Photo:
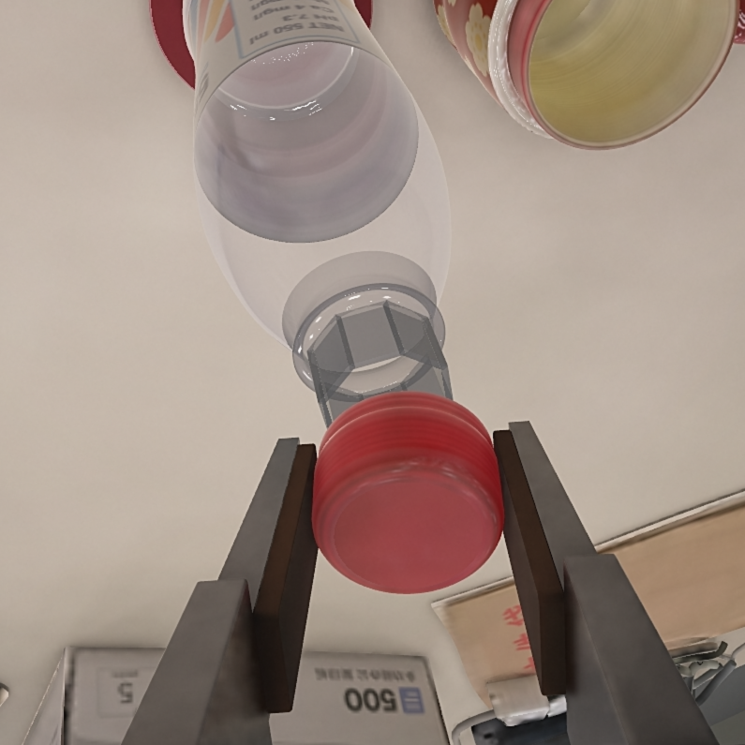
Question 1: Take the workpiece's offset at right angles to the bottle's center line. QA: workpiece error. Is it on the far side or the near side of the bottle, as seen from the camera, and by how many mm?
Far side, 2.8 mm
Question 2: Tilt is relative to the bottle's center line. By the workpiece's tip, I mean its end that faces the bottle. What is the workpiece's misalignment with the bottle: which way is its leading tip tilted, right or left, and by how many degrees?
Right, 10.3 degrees
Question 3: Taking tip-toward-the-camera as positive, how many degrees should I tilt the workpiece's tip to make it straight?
12.7 degrees
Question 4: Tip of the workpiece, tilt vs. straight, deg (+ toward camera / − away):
-12.7°
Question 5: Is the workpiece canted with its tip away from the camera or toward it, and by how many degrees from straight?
Tip away from the camera, 12.7°
